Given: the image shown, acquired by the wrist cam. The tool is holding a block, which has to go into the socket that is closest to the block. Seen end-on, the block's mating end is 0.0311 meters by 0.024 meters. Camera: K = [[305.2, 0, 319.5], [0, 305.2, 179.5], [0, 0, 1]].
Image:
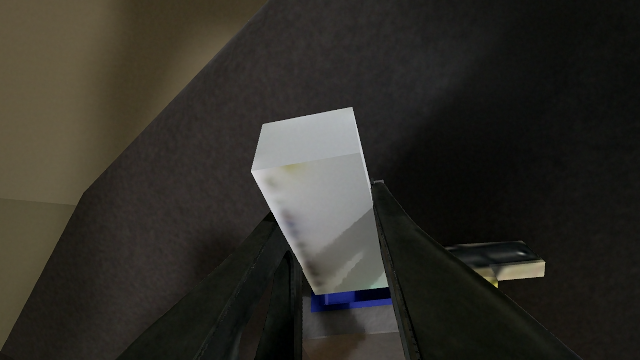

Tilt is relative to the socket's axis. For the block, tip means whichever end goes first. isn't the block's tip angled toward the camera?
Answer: no
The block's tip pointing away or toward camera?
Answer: away
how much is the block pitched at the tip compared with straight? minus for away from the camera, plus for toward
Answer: -2°
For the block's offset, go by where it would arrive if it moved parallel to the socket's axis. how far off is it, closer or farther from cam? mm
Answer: closer, 4.0 mm
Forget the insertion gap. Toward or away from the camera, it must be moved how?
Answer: Away from the camera
